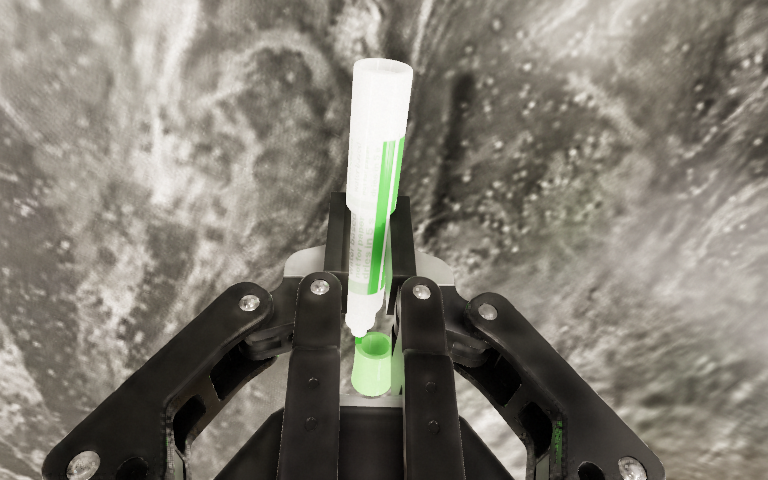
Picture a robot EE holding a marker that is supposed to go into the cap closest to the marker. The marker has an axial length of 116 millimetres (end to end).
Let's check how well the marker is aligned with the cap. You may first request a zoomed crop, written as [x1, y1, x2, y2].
[300, 290, 400, 390]
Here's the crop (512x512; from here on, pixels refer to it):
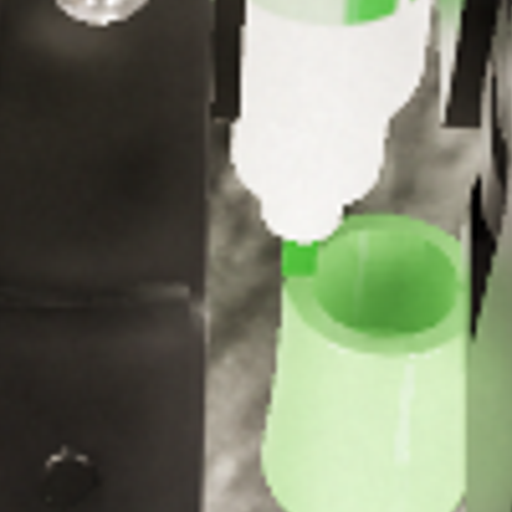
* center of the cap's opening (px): (385, 281)
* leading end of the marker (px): (298, 262)
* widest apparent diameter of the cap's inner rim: 150 px
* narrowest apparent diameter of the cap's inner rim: 107 px
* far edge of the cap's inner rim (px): (388, 228)
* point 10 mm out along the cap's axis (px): (394, 193)
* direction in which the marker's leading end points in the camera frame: [-0.10, 0.80, 0.59]
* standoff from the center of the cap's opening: 1 mm
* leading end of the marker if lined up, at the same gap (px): (386, 268)
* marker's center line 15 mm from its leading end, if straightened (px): (308, 126)
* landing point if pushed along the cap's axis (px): (297, 274)
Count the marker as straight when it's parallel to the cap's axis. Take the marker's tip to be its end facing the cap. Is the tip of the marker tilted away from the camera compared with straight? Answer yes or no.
yes
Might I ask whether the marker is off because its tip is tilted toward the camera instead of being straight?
No
